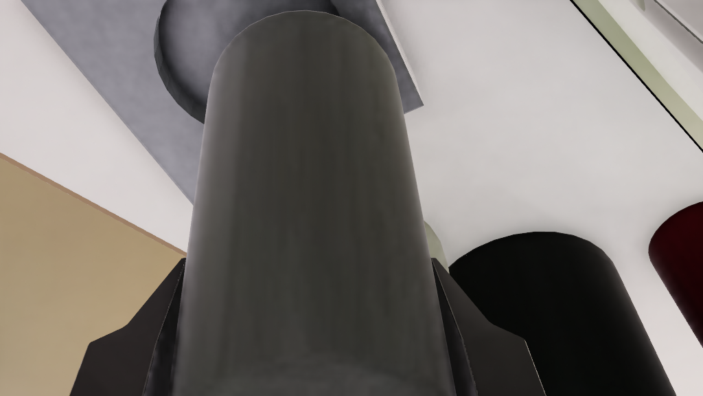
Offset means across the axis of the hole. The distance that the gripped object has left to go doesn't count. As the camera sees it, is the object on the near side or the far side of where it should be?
the far side
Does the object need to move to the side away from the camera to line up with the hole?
No
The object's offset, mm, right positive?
18 mm
